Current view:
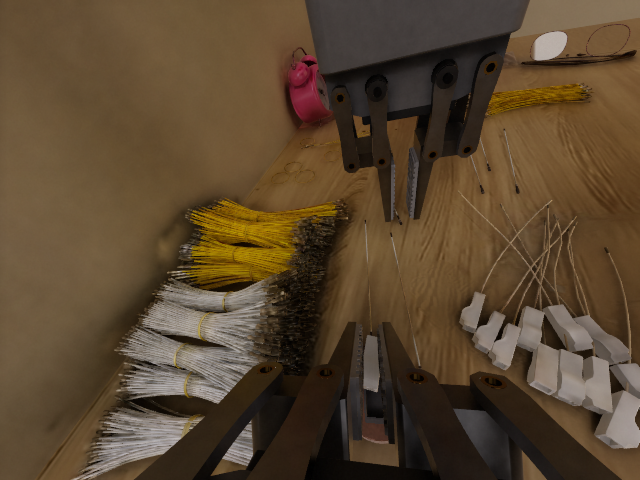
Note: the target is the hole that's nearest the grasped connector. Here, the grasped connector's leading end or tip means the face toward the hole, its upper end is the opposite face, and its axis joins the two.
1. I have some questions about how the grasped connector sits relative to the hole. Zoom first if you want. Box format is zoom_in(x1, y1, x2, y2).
zoom_in(280, 310, 450, 480)
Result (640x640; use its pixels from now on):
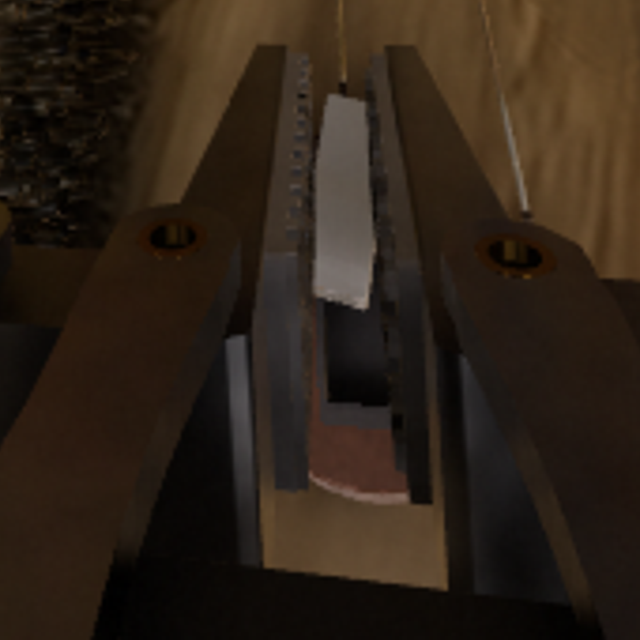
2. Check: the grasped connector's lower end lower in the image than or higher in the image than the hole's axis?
Higher
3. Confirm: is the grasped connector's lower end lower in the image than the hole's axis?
No
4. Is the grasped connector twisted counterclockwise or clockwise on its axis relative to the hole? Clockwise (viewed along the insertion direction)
Clockwise
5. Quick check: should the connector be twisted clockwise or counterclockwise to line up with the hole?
counterclockwise
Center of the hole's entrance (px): (358, 291)
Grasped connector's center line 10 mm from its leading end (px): (345, 182)
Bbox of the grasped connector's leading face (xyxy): [297, 107, 391, 311]
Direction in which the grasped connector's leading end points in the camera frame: [0.18, 0.66, 0.73]
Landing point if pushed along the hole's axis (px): (348, 214)
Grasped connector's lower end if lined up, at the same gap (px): (356, 281)
